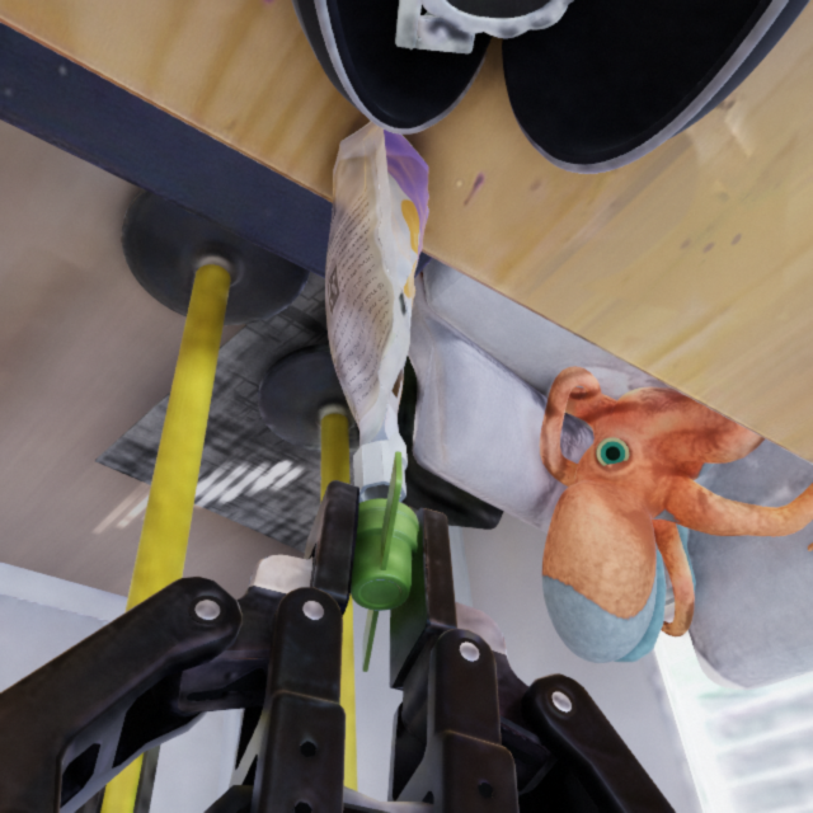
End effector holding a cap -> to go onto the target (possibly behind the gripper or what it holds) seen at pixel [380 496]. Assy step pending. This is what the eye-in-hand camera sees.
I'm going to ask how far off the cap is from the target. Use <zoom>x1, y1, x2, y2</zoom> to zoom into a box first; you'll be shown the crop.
<zoom>240, 430, 460, 650</zoom>
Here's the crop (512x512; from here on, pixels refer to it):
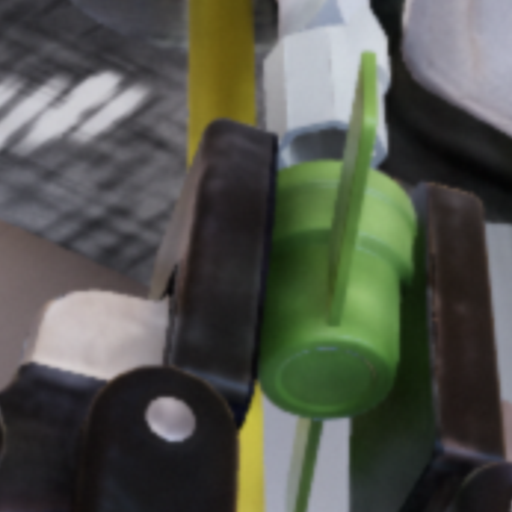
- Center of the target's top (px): x=327, y=154
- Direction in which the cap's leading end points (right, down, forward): [-0.04, -0.64, 0.77]
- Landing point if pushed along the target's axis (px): x=322, y=157
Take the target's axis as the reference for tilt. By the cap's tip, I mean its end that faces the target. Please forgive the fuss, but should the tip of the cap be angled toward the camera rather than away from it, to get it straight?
Yes
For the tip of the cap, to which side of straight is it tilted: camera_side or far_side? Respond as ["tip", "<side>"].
["tip", "far_side"]
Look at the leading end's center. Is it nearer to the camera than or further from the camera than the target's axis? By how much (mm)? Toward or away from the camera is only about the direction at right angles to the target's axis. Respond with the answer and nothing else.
0.4 mm further
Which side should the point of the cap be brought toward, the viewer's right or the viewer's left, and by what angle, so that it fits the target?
The viewer's left, 2°
